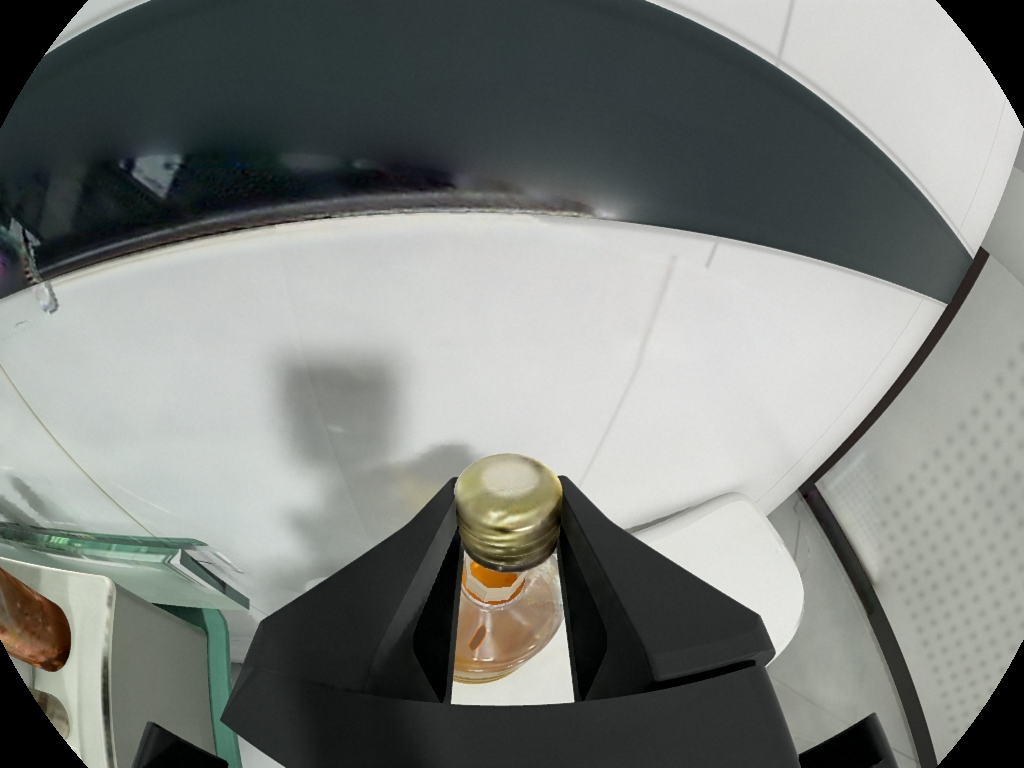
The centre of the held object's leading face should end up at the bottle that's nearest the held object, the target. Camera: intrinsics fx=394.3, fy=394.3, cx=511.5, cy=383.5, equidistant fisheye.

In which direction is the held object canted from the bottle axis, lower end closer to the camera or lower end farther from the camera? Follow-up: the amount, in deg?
9 deg closer

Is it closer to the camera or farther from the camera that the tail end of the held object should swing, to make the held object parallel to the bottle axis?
closer

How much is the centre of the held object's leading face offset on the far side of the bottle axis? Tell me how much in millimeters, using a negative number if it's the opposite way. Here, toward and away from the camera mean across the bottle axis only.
-2

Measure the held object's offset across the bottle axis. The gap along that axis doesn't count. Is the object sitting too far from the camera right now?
No

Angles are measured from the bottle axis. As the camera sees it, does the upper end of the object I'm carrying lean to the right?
No

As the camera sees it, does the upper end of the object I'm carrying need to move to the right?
Yes

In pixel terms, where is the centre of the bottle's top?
[496, 563]

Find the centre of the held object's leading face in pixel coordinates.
[509, 530]

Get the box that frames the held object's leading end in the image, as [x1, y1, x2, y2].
[459, 493, 559, 573]

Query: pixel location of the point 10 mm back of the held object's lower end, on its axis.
[509, 509]

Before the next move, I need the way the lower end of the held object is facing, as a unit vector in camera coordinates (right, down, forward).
[-0.01, 0.83, 0.55]

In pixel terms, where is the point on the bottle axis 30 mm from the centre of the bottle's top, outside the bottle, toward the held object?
[506, 530]

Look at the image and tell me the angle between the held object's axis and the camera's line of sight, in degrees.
35

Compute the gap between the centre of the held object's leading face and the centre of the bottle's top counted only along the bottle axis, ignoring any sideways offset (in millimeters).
34

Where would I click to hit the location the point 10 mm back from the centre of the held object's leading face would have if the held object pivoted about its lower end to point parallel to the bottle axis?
[514, 515]

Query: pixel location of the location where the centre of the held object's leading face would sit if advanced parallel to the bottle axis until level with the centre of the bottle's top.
[497, 567]

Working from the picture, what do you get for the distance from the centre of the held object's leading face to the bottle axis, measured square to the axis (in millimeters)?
2
